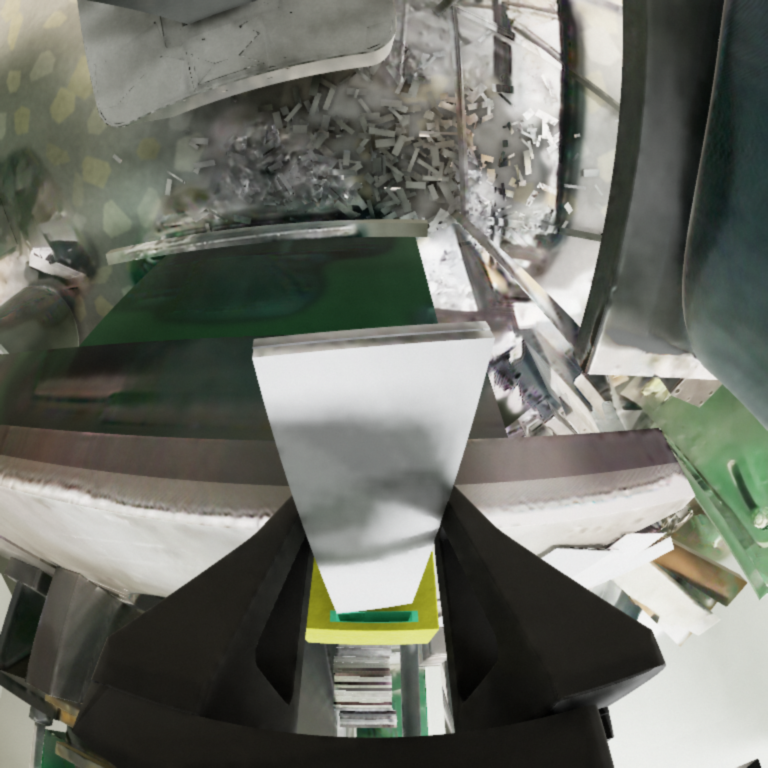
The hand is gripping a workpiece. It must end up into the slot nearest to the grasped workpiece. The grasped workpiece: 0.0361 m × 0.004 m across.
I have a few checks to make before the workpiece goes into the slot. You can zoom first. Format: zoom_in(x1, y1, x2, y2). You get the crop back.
zoom_in(290, 430, 510, 650)
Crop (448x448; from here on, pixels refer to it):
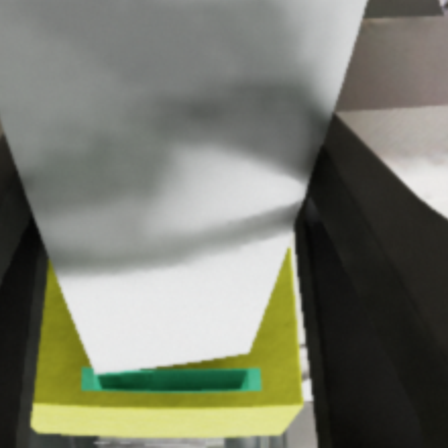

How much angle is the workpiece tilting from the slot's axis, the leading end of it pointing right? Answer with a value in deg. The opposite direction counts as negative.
0

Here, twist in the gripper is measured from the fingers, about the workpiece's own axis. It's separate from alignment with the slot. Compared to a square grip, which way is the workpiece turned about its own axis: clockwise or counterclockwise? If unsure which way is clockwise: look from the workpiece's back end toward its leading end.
counterclockwise

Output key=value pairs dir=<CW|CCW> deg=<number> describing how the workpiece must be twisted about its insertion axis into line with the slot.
dir=CW deg=9

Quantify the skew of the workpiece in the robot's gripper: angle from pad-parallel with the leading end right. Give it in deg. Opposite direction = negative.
0

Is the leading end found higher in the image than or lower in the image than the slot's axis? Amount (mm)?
4 mm higher

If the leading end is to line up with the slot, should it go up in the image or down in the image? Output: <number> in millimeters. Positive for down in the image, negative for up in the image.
+4

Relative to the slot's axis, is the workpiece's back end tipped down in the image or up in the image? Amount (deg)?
1° down

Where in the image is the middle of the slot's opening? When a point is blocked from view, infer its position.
x=171, y=380

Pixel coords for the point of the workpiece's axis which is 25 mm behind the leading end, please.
x=171, y=329

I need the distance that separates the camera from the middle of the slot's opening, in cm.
19.8 cm

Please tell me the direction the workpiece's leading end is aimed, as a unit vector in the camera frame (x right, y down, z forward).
[-0.02, 0.73, 0.68]

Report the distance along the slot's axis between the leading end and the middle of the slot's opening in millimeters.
Hard to tell when looking along the axis: roughly 0 to 15 mm. A look from the side would help.

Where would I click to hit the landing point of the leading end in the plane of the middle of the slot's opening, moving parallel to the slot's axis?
x=171, y=366
